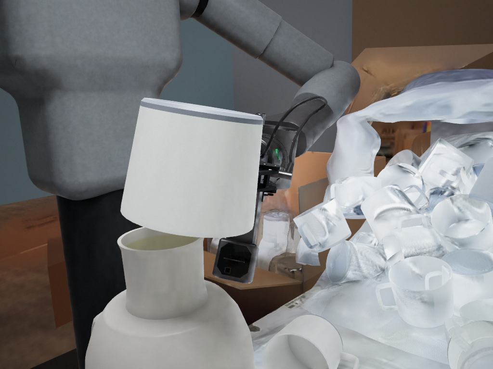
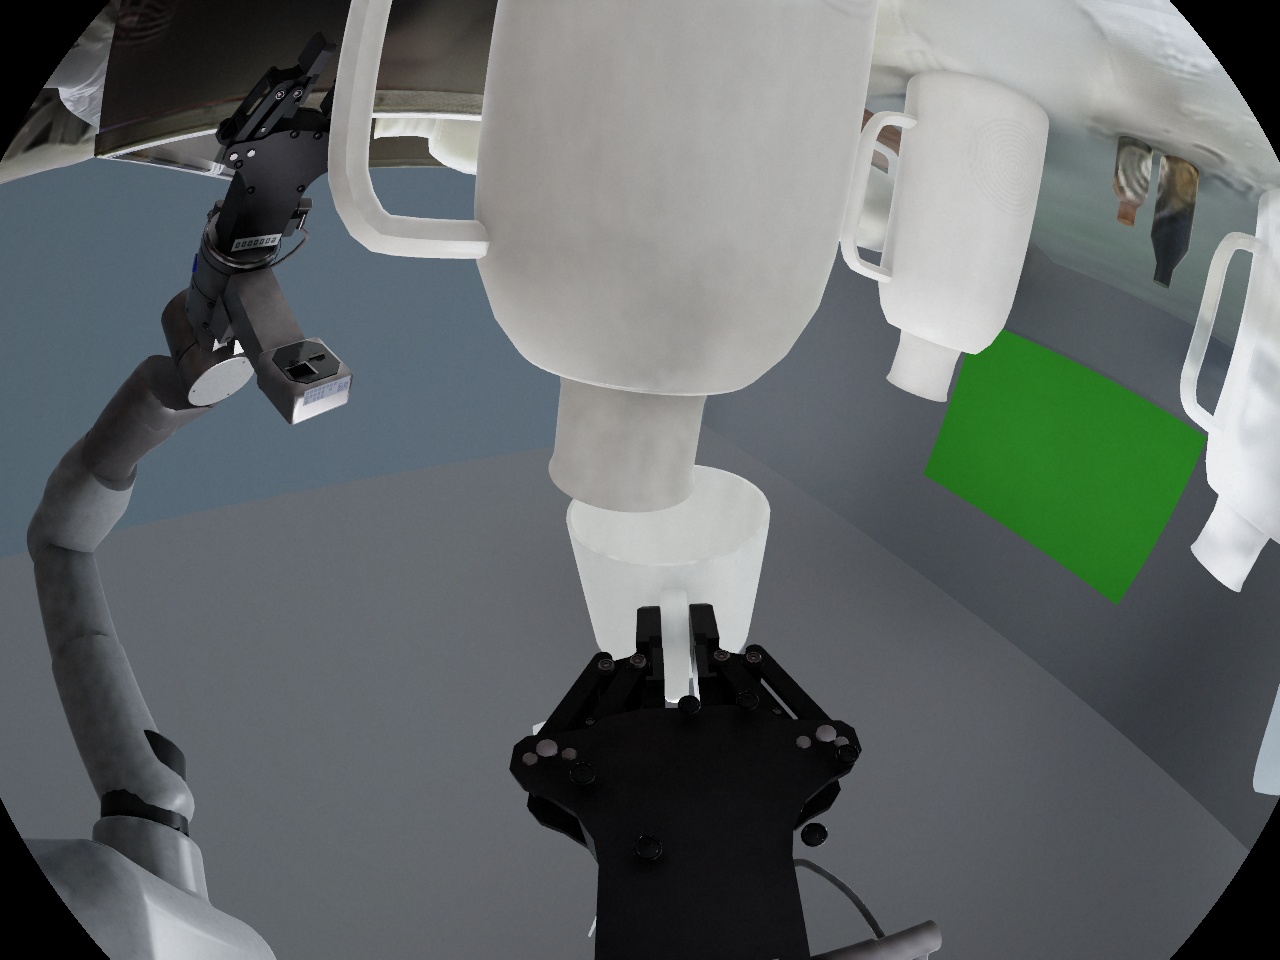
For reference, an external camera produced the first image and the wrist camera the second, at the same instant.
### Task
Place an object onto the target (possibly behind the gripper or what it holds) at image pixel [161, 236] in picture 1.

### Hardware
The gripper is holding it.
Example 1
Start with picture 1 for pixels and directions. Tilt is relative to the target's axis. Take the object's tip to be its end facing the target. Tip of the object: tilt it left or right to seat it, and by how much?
Right by 11°
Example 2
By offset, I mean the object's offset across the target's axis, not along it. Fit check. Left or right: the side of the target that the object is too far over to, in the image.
Right
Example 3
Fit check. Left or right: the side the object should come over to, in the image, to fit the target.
Left
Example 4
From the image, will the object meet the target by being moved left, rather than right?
Yes
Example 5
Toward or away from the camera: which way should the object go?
Away from the camera
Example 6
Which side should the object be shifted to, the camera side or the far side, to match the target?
The far side, 12 mm.
